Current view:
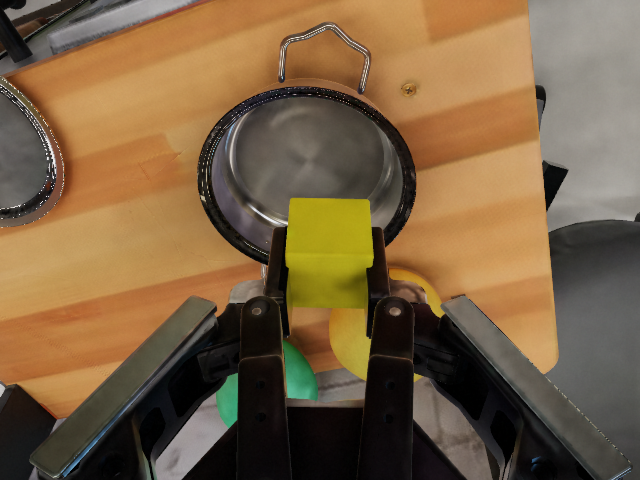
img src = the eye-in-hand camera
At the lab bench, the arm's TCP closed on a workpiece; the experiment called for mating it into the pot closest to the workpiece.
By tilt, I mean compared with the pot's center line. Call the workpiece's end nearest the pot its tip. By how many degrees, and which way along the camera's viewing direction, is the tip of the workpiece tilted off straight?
7.3° toward the camera
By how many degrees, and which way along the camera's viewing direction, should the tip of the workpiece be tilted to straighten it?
7.3° away from the camera
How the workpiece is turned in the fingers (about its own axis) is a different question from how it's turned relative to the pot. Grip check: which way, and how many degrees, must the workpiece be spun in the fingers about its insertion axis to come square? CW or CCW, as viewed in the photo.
CCW 2.0°
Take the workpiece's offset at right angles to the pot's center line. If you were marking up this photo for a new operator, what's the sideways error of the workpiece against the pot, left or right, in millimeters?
Right, 11 mm
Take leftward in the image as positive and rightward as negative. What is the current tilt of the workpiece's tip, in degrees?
1.7°
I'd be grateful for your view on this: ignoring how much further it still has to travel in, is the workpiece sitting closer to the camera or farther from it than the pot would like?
closer
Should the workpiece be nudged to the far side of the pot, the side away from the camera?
Yes
